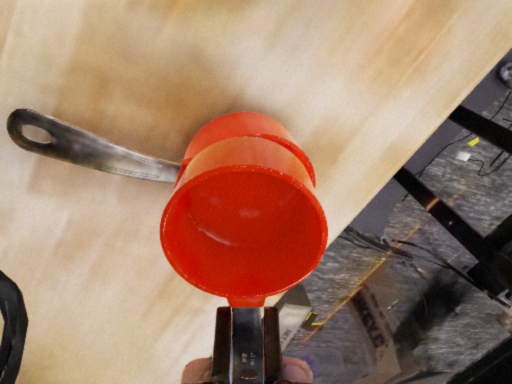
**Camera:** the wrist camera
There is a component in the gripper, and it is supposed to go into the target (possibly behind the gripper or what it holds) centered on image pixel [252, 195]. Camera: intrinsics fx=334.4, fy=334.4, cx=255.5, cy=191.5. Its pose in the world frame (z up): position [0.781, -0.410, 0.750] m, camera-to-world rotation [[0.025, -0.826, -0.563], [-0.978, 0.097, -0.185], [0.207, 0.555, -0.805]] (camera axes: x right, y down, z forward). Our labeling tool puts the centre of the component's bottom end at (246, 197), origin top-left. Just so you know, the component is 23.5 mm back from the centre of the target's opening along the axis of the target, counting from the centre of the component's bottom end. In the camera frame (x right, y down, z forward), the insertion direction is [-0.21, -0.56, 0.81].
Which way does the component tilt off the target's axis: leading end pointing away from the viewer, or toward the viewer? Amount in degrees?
Away, 8°

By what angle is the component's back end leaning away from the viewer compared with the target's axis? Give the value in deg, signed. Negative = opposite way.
-8

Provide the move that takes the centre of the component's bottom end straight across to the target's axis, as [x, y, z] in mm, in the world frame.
[-16.4, -7.8, 0.0]

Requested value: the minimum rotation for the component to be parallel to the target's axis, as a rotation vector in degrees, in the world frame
[12, -5, 0]

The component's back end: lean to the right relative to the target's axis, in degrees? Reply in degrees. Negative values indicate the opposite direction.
-10

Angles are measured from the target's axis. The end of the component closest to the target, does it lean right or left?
It leans right.

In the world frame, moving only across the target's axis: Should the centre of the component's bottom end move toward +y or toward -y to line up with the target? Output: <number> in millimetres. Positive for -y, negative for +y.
7.8

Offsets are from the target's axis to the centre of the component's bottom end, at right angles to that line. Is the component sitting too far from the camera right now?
No

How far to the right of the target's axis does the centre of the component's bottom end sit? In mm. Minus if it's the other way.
-3.0

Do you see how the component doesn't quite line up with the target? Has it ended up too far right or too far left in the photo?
It's ended up too far left.

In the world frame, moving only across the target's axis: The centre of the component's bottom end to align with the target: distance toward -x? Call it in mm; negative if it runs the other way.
16.4
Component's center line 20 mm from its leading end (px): (245, 222)
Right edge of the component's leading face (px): (310, 181)
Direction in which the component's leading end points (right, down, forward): [-0.01, -0.49, 0.87]
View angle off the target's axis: 37°
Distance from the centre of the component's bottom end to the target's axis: 18.2 mm
